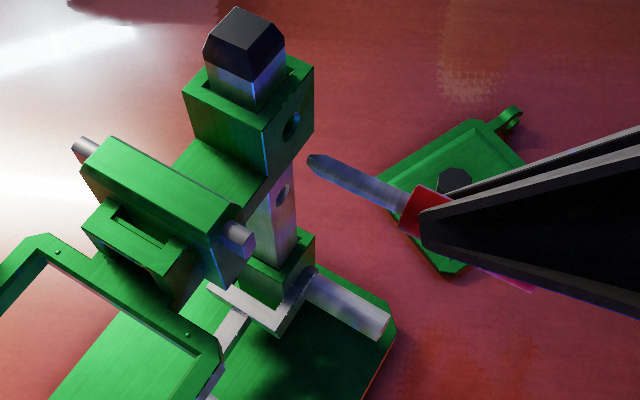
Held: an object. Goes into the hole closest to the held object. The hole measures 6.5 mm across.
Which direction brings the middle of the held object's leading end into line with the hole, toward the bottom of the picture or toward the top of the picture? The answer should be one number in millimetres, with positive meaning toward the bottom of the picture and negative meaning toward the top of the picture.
-5
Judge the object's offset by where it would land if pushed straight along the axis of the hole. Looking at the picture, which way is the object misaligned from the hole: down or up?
Down
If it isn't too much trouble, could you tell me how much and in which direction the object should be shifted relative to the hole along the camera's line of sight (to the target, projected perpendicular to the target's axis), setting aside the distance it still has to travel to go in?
4 mm toward the camera
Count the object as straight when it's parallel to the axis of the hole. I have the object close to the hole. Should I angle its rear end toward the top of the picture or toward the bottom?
Bottom
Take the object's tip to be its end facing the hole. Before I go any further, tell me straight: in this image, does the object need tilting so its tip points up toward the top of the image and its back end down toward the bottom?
Yes
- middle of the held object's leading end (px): (307, 158)
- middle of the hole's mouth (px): (290, 126)
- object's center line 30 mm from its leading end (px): (411, 207)
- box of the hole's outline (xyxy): [283, 114, 297, 138]
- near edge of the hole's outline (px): (286, 124)
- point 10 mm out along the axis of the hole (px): (323, 143)
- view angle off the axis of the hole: 70°
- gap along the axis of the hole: 7 mm
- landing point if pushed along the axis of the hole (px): (285, 147)
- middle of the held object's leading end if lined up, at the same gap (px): (313, 138)
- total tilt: 2°
